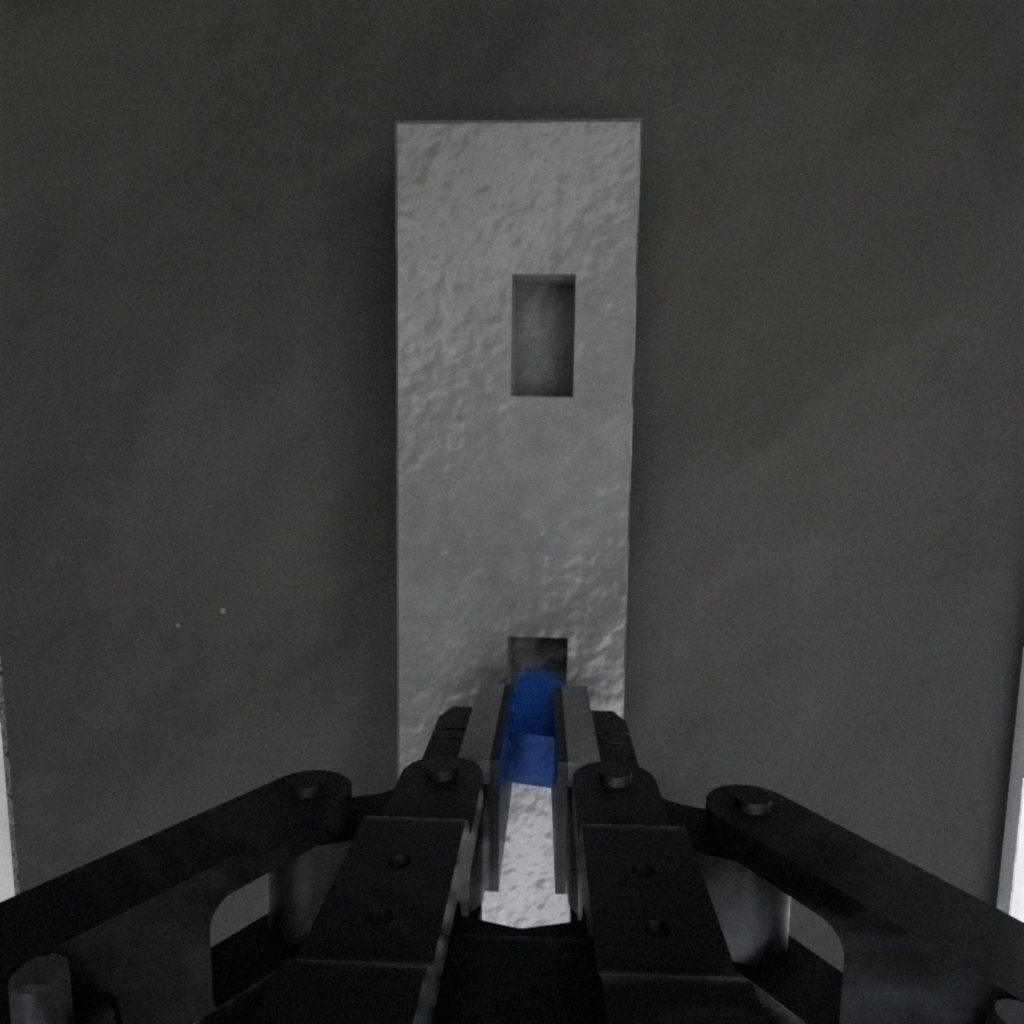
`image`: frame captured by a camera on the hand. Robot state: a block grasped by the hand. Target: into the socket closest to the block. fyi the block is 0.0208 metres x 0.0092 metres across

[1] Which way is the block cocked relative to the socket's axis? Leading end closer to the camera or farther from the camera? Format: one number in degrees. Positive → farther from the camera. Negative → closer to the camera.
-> 1
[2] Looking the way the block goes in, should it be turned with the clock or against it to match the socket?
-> Against it
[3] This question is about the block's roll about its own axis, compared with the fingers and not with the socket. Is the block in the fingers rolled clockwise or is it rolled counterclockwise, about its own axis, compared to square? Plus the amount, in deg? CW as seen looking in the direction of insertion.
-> Clockwise, 7°
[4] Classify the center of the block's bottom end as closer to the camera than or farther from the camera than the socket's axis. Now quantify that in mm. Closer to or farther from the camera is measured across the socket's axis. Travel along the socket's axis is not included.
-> Farther, 3.6 mm
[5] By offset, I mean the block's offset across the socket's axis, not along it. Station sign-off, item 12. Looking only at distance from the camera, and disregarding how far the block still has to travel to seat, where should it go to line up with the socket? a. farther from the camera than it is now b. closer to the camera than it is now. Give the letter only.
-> b
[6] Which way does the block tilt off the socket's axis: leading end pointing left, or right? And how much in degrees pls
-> Left, 1°
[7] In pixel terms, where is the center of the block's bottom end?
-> (534, 709)
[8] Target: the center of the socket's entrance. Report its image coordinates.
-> (536, 692)
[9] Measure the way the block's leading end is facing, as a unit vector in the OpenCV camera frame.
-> [0.05, -0.10, 0.99]
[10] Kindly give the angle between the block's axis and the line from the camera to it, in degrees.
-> 20°
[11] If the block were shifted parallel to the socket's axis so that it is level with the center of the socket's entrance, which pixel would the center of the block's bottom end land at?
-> (534, 708)
